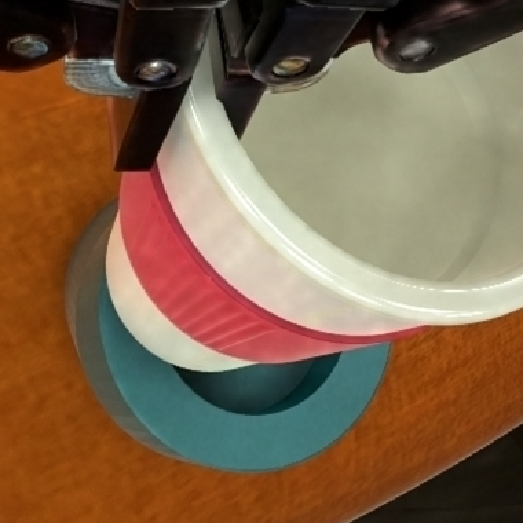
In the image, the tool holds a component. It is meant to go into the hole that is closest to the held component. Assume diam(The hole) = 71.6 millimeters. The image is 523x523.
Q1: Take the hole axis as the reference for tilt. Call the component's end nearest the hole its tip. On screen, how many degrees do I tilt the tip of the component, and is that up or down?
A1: 6°, up

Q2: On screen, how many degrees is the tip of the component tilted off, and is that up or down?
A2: 6°, down

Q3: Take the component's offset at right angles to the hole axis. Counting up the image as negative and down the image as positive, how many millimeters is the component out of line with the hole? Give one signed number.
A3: -18.4 mm

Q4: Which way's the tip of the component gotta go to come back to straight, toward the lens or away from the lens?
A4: Toward

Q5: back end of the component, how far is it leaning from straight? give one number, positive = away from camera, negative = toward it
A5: -3°

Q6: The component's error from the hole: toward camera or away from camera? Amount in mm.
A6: Toward camera, 15.2 mm.
